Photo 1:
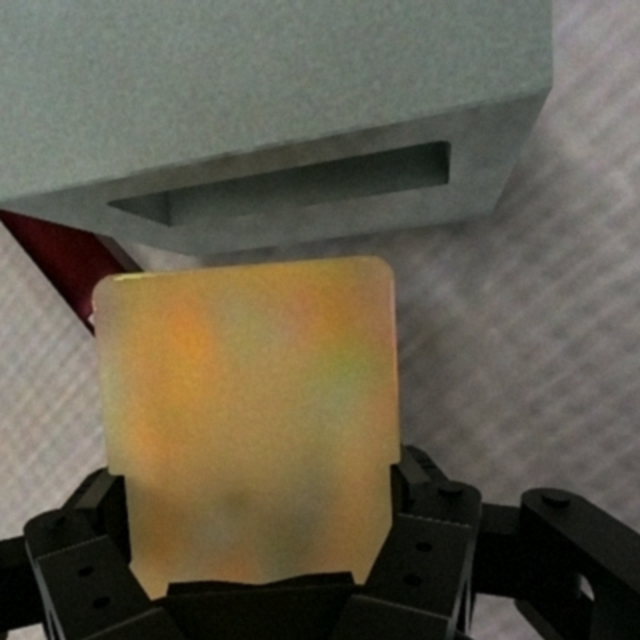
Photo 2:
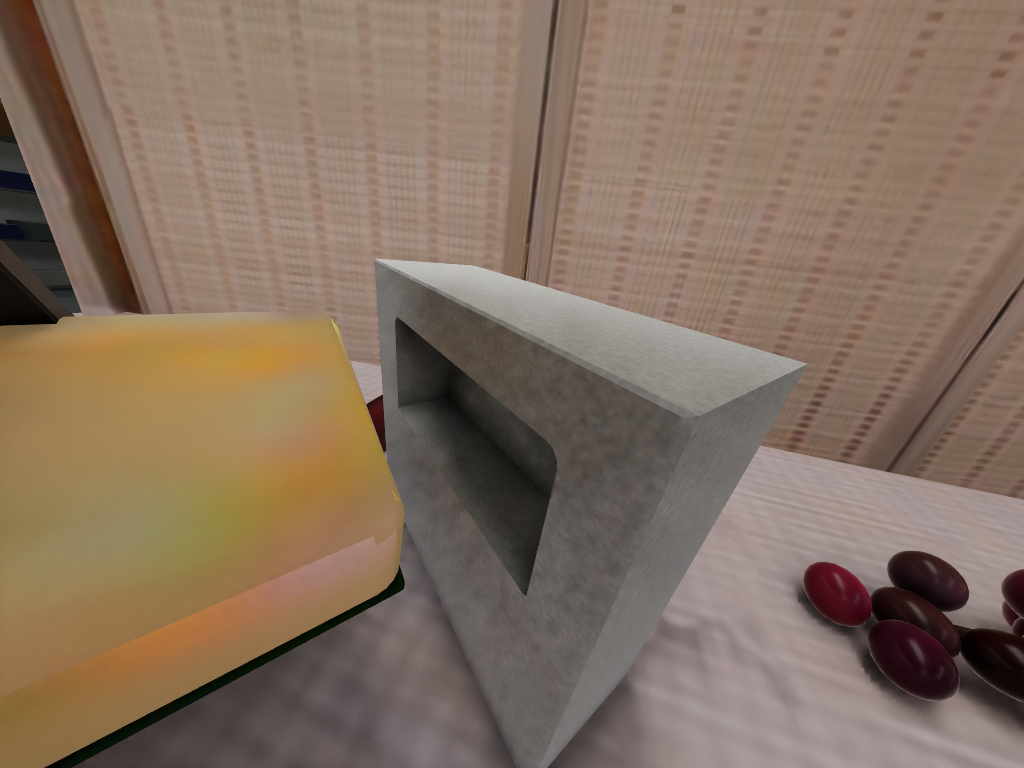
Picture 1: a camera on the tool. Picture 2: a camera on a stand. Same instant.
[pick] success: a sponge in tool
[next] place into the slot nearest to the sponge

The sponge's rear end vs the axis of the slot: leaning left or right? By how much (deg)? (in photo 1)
0°

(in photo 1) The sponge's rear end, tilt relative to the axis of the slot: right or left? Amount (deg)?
0°
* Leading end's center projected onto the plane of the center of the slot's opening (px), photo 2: (425, 414)
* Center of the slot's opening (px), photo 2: (443, 420)
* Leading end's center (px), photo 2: (363, 428)

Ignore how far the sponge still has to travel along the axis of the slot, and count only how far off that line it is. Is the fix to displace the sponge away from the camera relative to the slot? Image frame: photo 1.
No

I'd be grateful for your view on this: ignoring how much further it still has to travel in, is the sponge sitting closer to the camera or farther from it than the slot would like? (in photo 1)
farther
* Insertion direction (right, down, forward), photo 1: [-0.07, -0.99, -0.10]
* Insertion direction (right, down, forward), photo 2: [0.81, -0.16, 0.57]
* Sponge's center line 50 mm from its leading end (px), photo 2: (51, 499)
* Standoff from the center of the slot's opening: 16.7 mm
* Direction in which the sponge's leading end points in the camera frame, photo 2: [0.81, -0.16, 0.56]

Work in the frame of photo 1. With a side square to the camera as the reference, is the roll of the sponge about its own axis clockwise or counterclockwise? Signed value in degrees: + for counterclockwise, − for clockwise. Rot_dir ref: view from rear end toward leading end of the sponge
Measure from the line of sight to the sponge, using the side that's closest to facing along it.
+4

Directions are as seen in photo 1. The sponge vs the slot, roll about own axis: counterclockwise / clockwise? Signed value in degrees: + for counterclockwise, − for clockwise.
-16
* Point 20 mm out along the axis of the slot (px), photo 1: (283, 276)
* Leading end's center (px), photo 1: (242, 270)
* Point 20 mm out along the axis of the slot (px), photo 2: (359, 441)
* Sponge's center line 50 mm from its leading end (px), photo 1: (254, 454)

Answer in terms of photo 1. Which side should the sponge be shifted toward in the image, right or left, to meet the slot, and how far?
Right, 10.5 mm
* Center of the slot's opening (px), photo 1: (278, 193)
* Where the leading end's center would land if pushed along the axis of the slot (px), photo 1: (237, 205)
